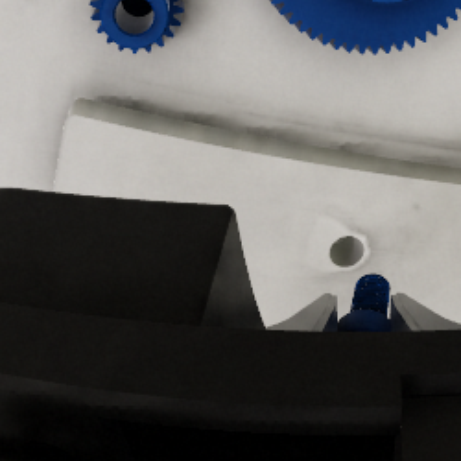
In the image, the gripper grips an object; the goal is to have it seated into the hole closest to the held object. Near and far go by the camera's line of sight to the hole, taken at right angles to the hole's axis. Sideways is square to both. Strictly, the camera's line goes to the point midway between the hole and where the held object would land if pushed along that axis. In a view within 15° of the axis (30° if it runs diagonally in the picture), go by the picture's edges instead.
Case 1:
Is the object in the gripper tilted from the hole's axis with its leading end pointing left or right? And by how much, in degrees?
17° right
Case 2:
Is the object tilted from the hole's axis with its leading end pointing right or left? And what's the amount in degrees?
17° right
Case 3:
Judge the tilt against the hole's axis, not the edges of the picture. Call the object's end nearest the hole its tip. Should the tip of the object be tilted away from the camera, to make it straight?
No
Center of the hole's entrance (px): (346, 251)
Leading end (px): (372, 287)
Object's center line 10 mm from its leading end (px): (369, 308)
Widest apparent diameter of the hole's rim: 35 px
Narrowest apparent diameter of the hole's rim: 29 px
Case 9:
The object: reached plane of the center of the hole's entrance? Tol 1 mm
No
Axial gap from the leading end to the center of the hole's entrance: 18.9 mm
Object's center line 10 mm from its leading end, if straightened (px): (384, 308)
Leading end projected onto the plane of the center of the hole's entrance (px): (354, 251)
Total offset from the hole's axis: 1.8 mm
